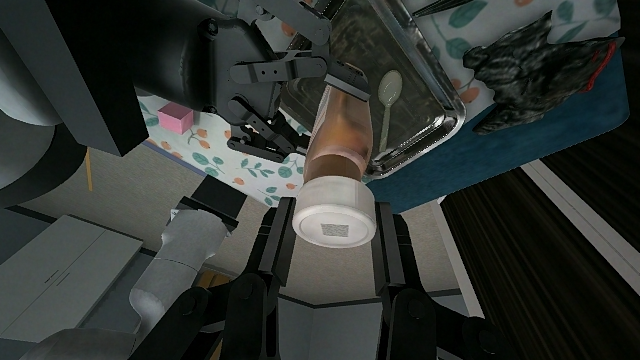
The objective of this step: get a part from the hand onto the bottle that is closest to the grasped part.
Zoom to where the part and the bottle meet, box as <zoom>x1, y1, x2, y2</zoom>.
<zoom>260, 120, 410, 270</zoom>
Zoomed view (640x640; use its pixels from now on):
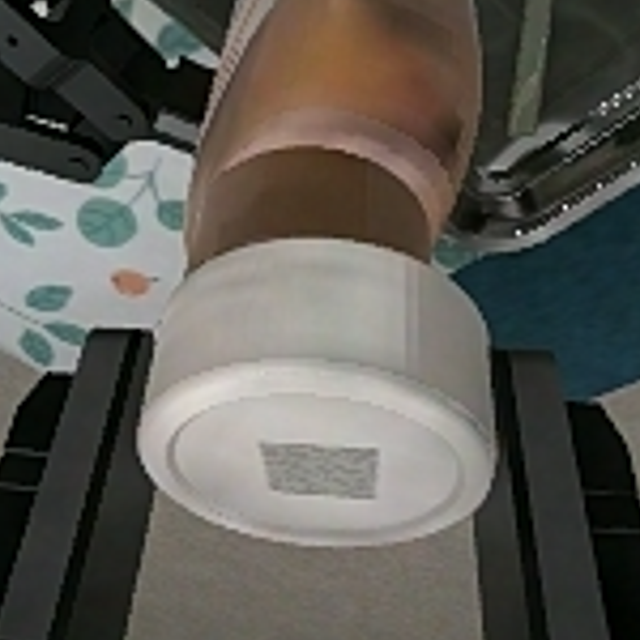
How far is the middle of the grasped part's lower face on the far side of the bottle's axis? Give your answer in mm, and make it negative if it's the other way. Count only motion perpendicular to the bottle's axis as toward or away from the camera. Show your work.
Leading end at (321, 347), bottle at (303, 326)
Gap along the axis ≈ 9.3 mm
Pushed straight on, it lands at (325, 293)
Its miss has a component of 35.6 px closer to the camera
Scale that way ≈ 4.67 px/mm
Offset = 35.6 / 4.67 = 7.6 mm
=> -7.6
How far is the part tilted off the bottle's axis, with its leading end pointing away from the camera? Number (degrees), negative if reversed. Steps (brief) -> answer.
If it were straight, the part would be seen about 52° from end-on
It's seen about 54° from end-on
Its rear end leans 54 - 52 = 2° farther from the camera, so its leading end points closer to the camera
=> -2
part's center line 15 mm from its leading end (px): (314, 452)
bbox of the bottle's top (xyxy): [177, 235, 433, 400]
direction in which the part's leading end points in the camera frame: [0.11, -0.74, 0.67]
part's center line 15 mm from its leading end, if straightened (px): (313, 450)
